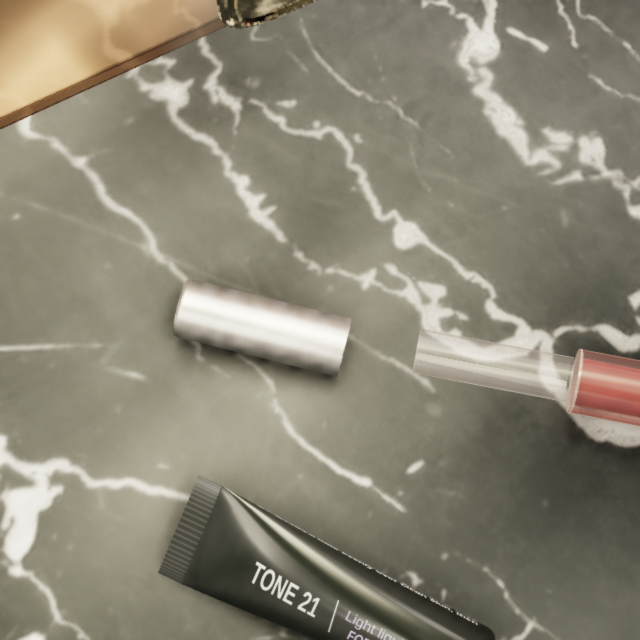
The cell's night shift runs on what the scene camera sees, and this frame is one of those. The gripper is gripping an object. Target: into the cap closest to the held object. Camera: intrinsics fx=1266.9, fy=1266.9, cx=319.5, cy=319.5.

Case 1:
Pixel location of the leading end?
(416, 350)
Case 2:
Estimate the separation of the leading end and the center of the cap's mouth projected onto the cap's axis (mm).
17 mm
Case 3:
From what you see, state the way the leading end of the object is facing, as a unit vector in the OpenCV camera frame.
[-0.98, -0.19, 0.10]
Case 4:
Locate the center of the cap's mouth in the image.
(344, 347)
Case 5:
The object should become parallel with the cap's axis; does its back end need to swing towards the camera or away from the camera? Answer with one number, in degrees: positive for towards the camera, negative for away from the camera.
-6.0
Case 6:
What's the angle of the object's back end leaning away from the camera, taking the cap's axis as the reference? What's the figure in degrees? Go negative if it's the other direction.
-6.0
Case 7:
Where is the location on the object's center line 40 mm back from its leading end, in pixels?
(587, 383)
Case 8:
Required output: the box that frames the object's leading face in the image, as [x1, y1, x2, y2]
[412, 328, 421, 372]
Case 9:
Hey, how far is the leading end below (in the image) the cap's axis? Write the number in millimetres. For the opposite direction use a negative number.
-4
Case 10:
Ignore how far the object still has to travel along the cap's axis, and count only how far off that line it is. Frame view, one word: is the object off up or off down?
up
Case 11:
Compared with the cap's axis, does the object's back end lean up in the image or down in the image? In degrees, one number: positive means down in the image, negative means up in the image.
-3.1
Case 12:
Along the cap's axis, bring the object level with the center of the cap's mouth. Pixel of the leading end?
(348, 333)
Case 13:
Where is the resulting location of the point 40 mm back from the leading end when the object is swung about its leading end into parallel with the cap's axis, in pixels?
(582, 392)
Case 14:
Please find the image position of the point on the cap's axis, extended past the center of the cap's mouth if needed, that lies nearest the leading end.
(413, 365)
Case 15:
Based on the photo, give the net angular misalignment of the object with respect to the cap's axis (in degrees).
6.8 degrees
